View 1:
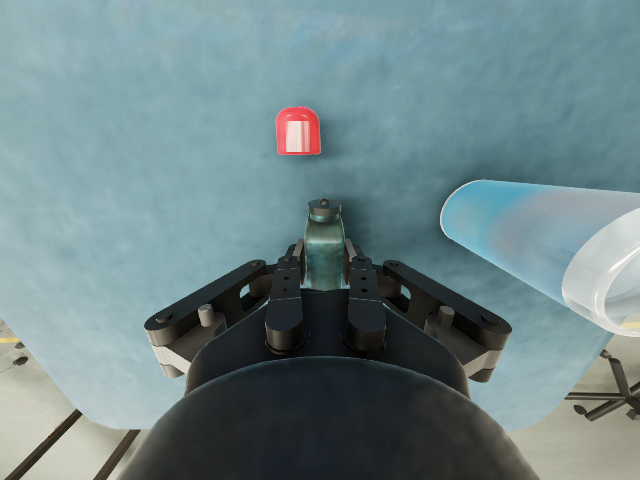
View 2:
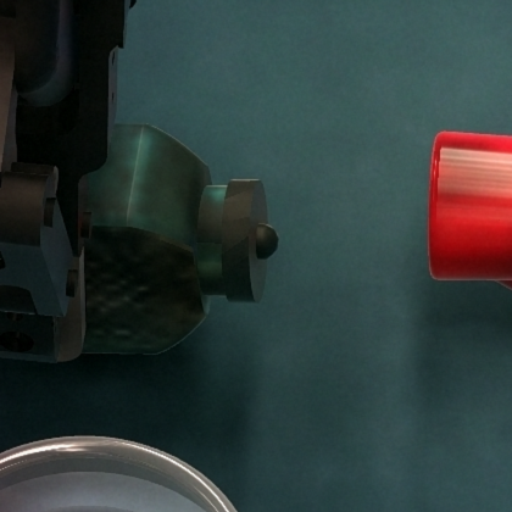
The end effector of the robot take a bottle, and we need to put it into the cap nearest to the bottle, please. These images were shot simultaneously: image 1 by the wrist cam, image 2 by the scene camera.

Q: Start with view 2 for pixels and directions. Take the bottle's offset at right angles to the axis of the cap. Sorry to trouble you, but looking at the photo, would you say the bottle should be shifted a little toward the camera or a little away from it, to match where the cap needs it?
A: away

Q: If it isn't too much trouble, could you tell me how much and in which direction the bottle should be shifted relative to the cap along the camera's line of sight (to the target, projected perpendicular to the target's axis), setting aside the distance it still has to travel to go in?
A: 16 mm away from the camera

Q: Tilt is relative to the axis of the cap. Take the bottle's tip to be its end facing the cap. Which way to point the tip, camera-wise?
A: Away from the camera.

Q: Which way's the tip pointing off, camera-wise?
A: Toward the camera.

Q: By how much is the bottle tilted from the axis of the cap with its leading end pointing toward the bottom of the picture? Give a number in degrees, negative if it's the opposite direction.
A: -1

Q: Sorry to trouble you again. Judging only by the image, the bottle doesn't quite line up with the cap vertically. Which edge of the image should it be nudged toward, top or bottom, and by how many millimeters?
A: Top, 8 mm

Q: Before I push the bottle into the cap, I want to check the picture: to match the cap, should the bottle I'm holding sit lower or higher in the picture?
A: higher
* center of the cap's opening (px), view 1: (299, 154)
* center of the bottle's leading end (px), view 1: (324, 198)
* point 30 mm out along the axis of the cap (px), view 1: (302, 198)
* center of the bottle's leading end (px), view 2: (279, 242)
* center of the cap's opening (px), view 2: (433, 205)
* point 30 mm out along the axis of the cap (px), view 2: (278, 199)
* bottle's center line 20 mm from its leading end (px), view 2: (174, 240)
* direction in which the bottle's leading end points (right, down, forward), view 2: [0.99, 0.02, -0.10]
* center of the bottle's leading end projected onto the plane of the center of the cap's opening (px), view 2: (425, 247)
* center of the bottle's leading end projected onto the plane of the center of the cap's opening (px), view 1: (324, 154)

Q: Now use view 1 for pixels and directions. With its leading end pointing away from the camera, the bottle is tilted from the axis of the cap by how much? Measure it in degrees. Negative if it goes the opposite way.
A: -3
